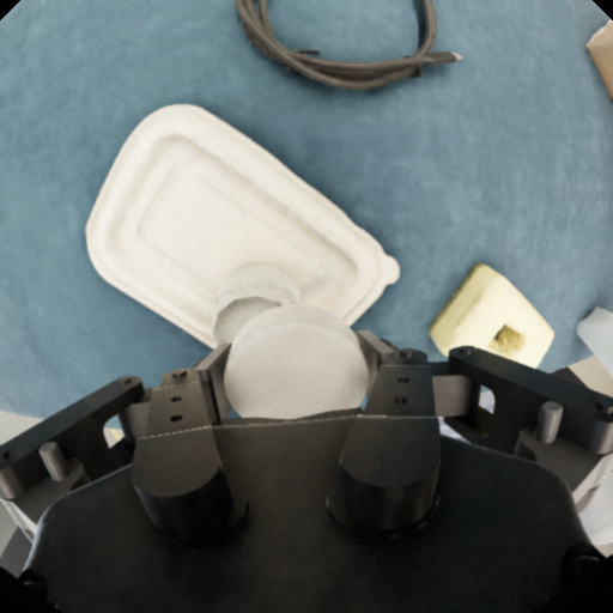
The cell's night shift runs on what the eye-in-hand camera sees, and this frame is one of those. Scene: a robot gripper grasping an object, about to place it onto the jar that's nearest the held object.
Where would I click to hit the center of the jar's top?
[255, 335]

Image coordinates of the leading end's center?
[295, 363]

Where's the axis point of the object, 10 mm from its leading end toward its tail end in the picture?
[296, 379]

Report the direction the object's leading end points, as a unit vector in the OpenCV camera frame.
[-0.06, -0.42, 0.90]

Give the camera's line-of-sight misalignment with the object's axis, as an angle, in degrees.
36

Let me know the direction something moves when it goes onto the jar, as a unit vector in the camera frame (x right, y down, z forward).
[-0.08, -0.46, 0.88]

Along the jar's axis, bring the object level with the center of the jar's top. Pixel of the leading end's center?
[292, 322]

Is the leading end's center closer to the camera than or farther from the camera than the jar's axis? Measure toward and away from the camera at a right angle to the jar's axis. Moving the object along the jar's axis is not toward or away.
closer

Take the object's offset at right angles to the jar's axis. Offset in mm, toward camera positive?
8.1 mm

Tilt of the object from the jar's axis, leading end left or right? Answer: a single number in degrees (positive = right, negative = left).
+1

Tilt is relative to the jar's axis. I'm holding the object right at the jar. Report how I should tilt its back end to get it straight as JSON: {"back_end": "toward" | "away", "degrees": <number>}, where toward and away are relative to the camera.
{"back_end": "away", "degrees": 2}

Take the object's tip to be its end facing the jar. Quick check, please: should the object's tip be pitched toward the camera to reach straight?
Yes
